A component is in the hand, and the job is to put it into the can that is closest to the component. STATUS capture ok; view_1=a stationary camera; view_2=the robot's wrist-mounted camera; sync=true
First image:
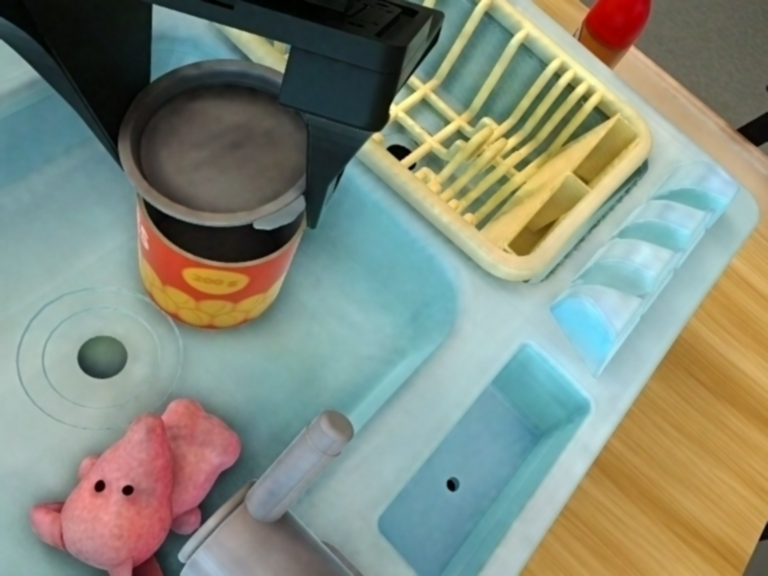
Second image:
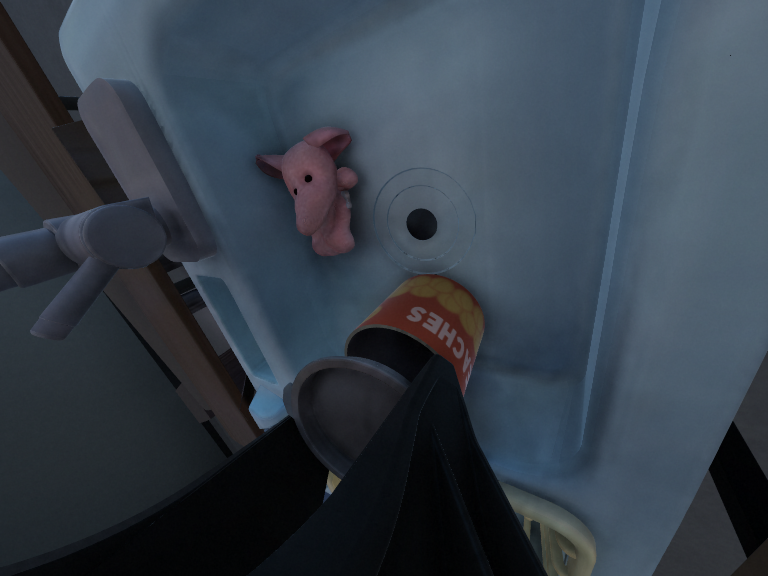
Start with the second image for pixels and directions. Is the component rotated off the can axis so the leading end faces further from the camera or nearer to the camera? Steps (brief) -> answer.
If it were straight, the component would be seen about 64° from end-on
It's seen about 52° from end-on
Its back end leans 64 - 52 = 12° nearer to the camera, so its leading end points further from the camera
Answer: Further

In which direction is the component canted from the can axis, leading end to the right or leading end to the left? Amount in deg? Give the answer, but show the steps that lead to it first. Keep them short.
Leading end at [369, 418]
10 mm back along its center line: [357, 437]
If it were straight, that would be at [355, 440]
The difference has a component of 0.5 px to the right
At about 2.73 px/mm, that's 0.5 / 2.73 = 0.2 mm
Its back end leans asin(0.2 / 10) = 1° that way, so its leading end points to the left
Answer: Left, 1 degree

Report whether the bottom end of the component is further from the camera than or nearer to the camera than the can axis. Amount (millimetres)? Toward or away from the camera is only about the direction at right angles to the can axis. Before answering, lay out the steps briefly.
The second image: leading end at [369, 418], can at [397, 377]
The first image: leading end at [227, 151], can at [226, 193]
Let g be the gap along the axis, d the offset away from the second image's camera, and s the offset to the right in the second image
s ≈ -0.9 mm
In the second image it looks 19.4 mm out along the axis: 0.82 g + 0.58 d = 19.4
In the first image it looks -2.5 mm across the axis (right is positive): 0.94 d - 0.34 s = -2.5
Solving: g = 25.8 mm, d = -3.0 mm
Answer: Nearer, 3.0 mm
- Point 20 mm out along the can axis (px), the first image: [233, 159]
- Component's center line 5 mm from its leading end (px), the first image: [225, 142]
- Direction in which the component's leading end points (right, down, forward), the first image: [-0.10, 0.44, 0.89]
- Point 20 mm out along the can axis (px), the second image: [376, 411]
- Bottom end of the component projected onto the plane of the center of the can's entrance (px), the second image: [397, 373]
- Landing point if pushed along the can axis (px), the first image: [219, 195]
